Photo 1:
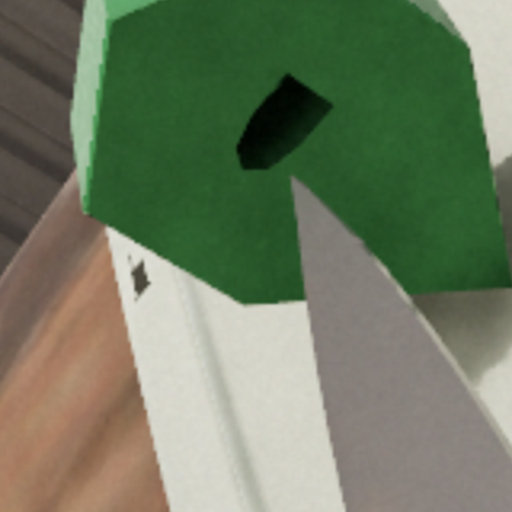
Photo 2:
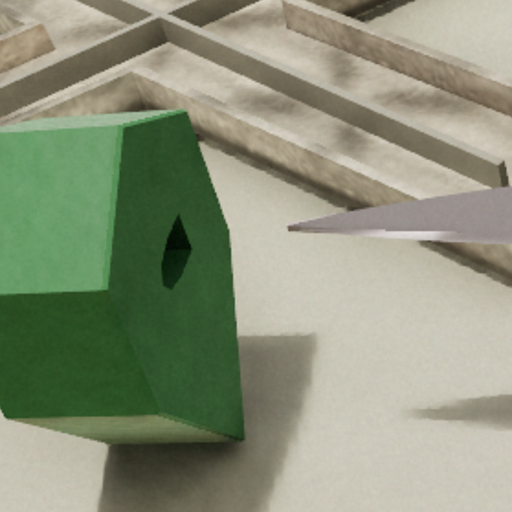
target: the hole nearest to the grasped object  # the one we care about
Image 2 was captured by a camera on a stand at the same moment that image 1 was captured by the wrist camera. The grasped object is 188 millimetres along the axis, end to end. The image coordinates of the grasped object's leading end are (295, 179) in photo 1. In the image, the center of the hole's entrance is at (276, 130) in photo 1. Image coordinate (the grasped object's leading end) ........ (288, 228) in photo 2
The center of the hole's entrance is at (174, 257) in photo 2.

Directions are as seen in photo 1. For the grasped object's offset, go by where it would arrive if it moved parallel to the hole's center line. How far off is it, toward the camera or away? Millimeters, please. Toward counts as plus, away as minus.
+3.1 mm

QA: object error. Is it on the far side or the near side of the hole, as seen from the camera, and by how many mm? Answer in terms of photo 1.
Near side, 3.1 mm

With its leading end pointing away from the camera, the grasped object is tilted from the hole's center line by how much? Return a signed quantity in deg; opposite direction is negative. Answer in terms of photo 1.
-0.1
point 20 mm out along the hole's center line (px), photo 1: (315, 232)
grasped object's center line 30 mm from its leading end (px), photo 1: (371, 374)
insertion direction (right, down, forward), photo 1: [-0.35, -0.59, 0.73]
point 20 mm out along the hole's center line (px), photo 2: (325, 251)
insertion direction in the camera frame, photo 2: [-0.97, 0.02, 0.22]
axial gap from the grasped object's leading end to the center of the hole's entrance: 15.4 mm
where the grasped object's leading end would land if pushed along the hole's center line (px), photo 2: (171, 233)
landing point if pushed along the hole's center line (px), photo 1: (266, 103)
